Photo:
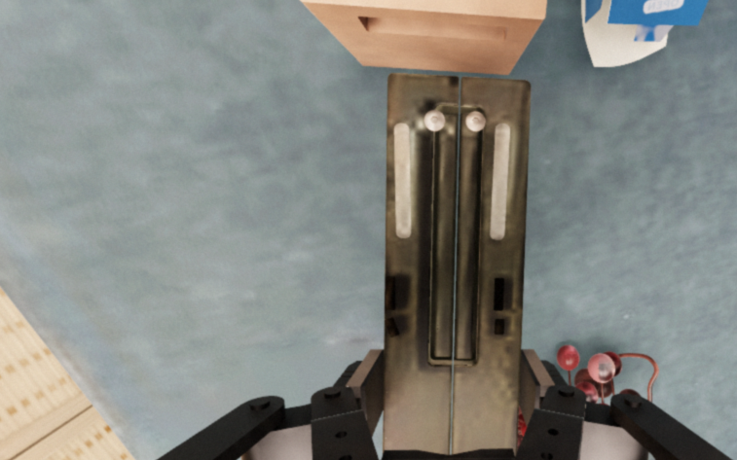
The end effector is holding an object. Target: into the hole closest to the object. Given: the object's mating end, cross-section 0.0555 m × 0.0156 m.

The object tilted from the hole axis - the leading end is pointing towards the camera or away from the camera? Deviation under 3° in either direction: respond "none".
Away
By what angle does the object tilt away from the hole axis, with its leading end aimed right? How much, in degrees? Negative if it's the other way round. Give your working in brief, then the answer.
Leading end at (460, 85)
50 mm back along its center line: (456, 210)
If it were straight, that would be at (456, 210)
The difference has a component of 0.7 px left
At about 2.31 px/mm, that's 0.7 / 2.31 = 0.3 mm
Its tail end leans asin(0.3 / 50) = 0° that way
Answer: 0
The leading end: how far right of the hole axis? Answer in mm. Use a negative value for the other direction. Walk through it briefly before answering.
Leading end at (460, 85), hole at (435, 29)
Gap along the axis ≈ 19.3 mm
Pushed straight in, it lands at (461, 29)
Its miss has a component of 25.9 px right
Scale that way ≈ 2.58 px/mm
Offset = 25.9 / 2.58 = 10.0 mm
Answer: 10.0
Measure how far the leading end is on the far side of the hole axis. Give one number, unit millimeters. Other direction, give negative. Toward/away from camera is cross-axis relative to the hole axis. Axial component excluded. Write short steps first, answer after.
Leading end at (460, 85), hole at (435, 29)
Gap along the axis ≈ 19.3 mm
Pushed straight in, it lands at (461, 29)
Its miss has a component of 2.5 px towards the camera
Scale that way ≈ 0.9 px/mm
Offset = 2.5 / 0.9 = 2.8 mm
Answer: -2.8
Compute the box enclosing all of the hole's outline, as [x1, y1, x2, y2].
[356, 16, 510, 41]
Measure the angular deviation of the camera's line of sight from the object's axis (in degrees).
64
